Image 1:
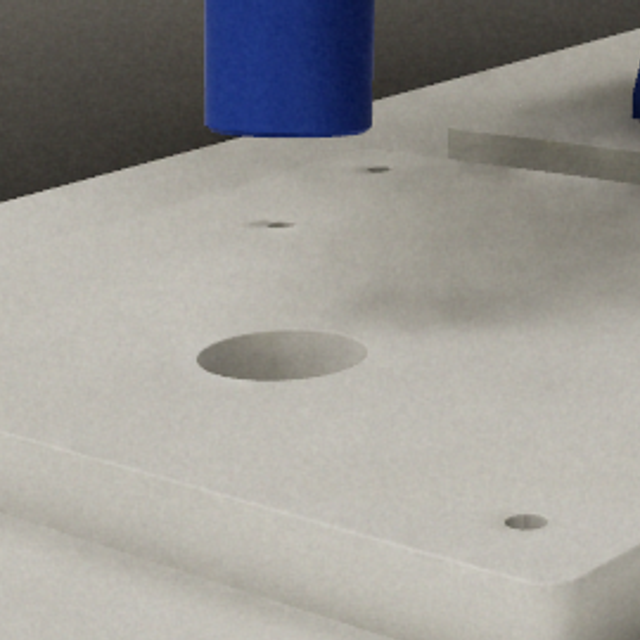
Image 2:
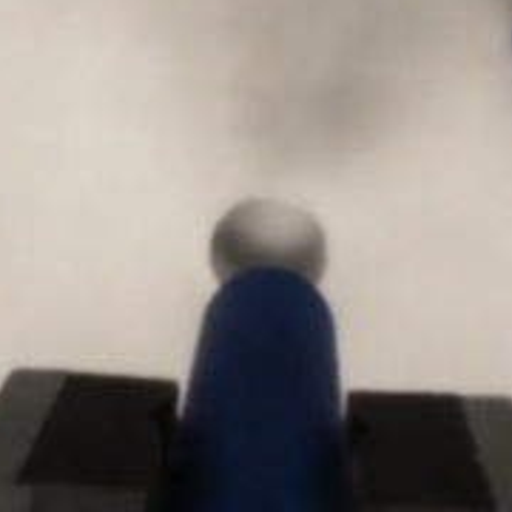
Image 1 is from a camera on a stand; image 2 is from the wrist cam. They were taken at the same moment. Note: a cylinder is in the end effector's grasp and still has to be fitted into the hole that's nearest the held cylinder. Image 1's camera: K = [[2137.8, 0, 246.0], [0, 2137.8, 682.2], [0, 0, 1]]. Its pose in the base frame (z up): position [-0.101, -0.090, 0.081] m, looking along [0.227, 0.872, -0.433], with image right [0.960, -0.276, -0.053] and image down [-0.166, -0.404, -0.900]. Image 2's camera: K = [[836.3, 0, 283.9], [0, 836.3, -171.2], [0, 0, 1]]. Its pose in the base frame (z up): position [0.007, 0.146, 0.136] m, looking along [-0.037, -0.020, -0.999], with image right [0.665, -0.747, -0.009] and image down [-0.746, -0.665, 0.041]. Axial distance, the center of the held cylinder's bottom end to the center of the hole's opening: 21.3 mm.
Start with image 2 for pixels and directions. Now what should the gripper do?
Swing the cylinder's tail end 6.9 deg to the far side, pivoting on its leading end. Shift the cylinder 2 mm to the far side. Then slide it straight in.
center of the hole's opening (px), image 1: [282, 353]
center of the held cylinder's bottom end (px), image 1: [288, 130]
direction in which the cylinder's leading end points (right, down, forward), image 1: [-0.01, 0.94, 0.34]
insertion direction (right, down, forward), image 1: [0.05, 0.90, 0.43]
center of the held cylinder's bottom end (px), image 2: [268, 335]
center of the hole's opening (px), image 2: [268, 252]
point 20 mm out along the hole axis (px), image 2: [263, 344]
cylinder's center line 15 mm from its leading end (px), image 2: [262, 413]
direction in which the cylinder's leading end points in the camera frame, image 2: [0.02, 0.08, 1.00]
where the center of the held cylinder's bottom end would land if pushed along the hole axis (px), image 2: [272, 238]
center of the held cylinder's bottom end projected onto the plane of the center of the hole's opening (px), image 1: [298, 348]

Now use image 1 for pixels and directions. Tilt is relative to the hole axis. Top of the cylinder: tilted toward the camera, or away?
Away
